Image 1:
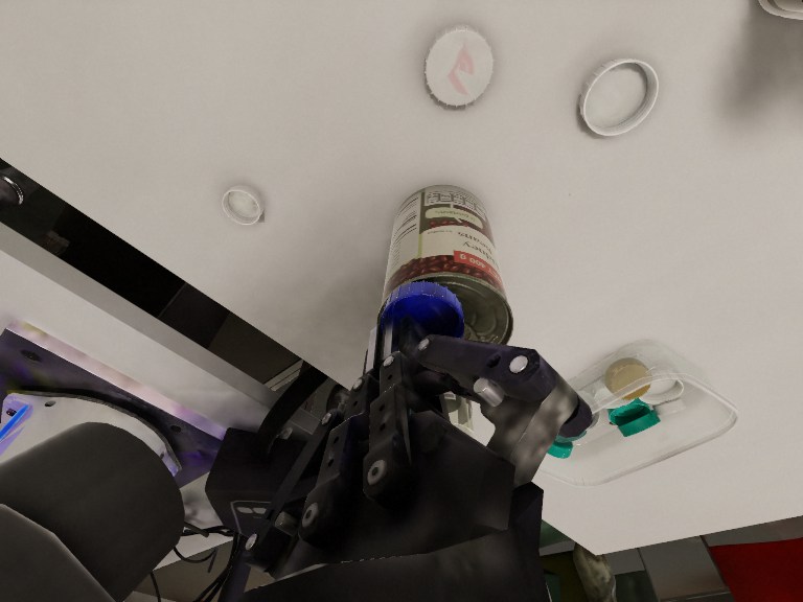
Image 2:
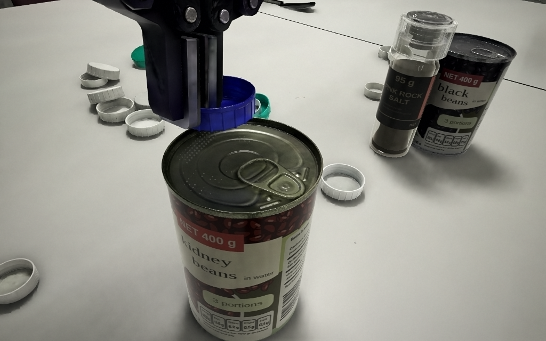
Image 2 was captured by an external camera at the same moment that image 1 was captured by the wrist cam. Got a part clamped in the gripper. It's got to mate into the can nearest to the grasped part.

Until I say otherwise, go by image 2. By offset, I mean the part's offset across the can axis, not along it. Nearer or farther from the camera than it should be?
farther

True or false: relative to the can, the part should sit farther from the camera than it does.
False

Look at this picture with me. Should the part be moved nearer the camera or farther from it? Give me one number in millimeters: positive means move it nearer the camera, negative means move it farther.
+21.8 mm

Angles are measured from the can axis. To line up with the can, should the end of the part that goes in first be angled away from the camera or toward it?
away

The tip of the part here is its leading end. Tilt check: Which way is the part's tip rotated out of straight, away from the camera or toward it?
The tip is rotated 3° toward the camera.

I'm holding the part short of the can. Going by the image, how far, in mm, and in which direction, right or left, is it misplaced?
12.7 mm, left

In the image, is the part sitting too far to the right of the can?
No

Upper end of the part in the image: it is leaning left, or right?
left
